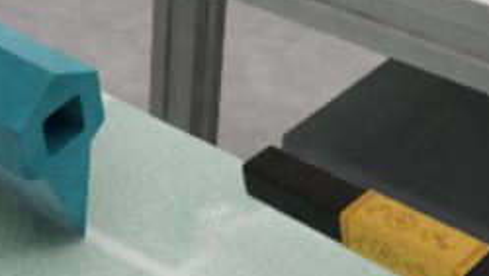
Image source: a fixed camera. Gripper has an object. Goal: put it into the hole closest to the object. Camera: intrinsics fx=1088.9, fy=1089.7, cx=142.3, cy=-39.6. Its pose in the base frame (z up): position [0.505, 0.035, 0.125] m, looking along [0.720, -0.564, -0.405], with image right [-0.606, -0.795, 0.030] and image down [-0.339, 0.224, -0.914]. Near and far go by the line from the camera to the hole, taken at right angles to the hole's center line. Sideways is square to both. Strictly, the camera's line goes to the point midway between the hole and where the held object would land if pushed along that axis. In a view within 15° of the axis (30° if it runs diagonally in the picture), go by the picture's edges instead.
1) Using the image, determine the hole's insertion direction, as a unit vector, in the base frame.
[0.98, 0.20, 0.00]
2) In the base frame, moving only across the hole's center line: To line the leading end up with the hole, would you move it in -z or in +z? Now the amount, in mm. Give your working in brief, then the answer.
Move down in the image ≈ 7.0 mm, along [-0.13, 0.63, -0.76]
Move away from the camera ≈ -5.7 mm, along [0.16, -0.75, -0.65]
z: 7.0 × -0.76 + -5.7 × -0.65 = -1.6 mm
So: -z, 1.6 mm
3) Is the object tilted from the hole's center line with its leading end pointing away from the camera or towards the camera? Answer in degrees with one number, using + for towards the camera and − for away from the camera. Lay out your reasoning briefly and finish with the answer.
If it were straight, the object would be seen about 64° from end-on
It's seen about 52° from end-on
Its rear end leans 64 - 52 = 12° towards the camera, so its leading end points away from the camera
So: -12
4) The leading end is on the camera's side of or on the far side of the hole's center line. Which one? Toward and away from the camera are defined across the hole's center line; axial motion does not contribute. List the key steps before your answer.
Leading end at [256, 168], hole at [64, 125]
Gap along the axis ≈ 29.1 mm
Pushed straight in, it lands at [104, 93]
Its miss has a component of 21.9 px away from the camera
Scale that way ≈ 3.82 px/mm
Offset = 21.9 / 3.82 = 5.7 mm
So: Far side
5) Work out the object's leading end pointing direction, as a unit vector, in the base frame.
[0.99, 0.04, -0.12]
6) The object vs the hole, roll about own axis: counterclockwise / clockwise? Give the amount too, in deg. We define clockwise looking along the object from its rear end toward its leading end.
Clockwise, 2 degrees
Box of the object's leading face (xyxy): [238, 141, 275, 195]
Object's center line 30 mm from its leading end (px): [436, 257]
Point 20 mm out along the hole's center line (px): [166, 179]
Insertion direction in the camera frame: [-0.76, -0.29, 0.59]
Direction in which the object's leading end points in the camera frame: [-0.64, -0.21, 0.74]
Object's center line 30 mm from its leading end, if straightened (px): [455, 265]
